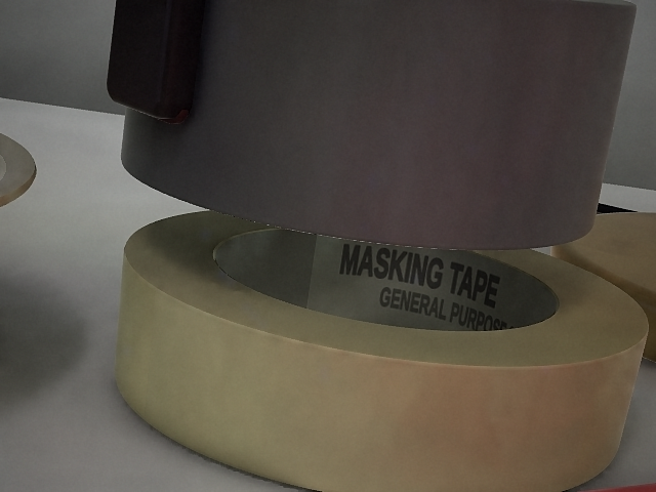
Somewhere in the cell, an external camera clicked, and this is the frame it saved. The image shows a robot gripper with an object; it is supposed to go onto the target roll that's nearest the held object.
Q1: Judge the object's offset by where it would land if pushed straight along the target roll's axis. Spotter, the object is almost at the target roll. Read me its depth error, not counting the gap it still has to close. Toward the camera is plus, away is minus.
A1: -4.3 mm
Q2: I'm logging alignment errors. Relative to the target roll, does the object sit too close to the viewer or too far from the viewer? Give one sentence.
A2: It sits too far from the viewer.
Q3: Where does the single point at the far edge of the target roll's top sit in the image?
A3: (390, 215)
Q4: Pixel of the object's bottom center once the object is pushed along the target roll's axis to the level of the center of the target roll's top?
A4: (347, 260)
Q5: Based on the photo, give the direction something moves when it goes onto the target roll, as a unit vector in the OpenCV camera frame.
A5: [-0.13, 0.96, 0.24]
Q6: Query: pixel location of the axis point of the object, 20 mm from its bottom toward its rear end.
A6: (370, 95)
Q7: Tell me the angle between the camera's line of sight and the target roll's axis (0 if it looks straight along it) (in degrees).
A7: 75
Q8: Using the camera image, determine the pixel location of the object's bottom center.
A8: (357, 185)
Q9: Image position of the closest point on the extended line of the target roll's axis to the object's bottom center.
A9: (397, 194)
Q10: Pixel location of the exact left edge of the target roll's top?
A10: (128, 234)
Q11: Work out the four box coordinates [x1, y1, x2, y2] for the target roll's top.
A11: [125, 206, 650, 364]
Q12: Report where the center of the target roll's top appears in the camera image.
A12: (386, 271)
